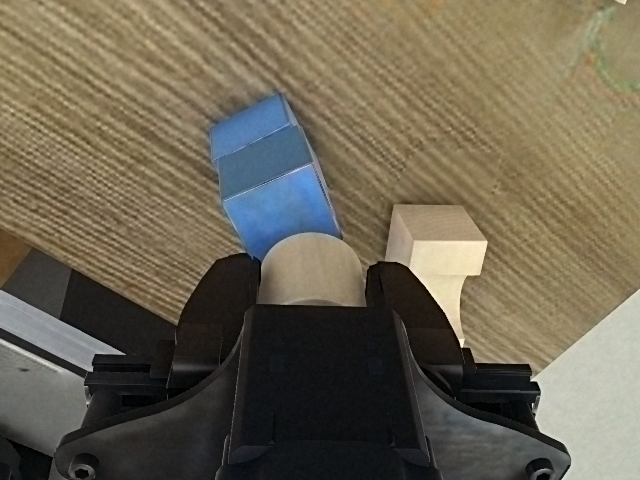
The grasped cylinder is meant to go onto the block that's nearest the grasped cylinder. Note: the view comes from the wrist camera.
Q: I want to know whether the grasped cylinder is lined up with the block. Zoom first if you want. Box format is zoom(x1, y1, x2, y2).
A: zoom(110, 120, 390, 400)
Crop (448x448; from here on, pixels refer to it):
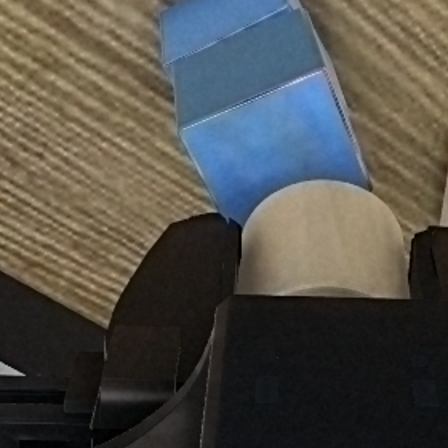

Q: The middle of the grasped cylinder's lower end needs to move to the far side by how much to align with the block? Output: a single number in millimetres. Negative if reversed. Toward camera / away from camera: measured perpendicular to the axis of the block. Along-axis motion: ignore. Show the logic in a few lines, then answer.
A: Leading end at (322, 247), block at (279, 161)
Gap along the axis ≈ 16.7 mm
Pushed straight on, it lands at (309, 198)
Its miss has a component of 43.1 px to the far side
Scale that way ≈ 4.48 px/mm
Offset = 43.1 / 4.48 = 9.6 mm
=> -9.6

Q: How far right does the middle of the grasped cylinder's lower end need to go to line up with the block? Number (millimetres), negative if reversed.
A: -4.0

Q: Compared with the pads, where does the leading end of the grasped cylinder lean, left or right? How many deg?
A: 0°

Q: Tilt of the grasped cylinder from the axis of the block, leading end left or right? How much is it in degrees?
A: 8° right

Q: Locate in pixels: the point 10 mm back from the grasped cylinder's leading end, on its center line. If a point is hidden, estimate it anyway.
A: (322, 280)

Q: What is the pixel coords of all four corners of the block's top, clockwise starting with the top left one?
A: (173, 129), (325, 66), (379, 192), (236, 249)

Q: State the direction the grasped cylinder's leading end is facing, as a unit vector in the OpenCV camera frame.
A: [-0.02, -0.55, 0.84]

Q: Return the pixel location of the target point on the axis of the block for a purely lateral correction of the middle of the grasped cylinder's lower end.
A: (290, 208)
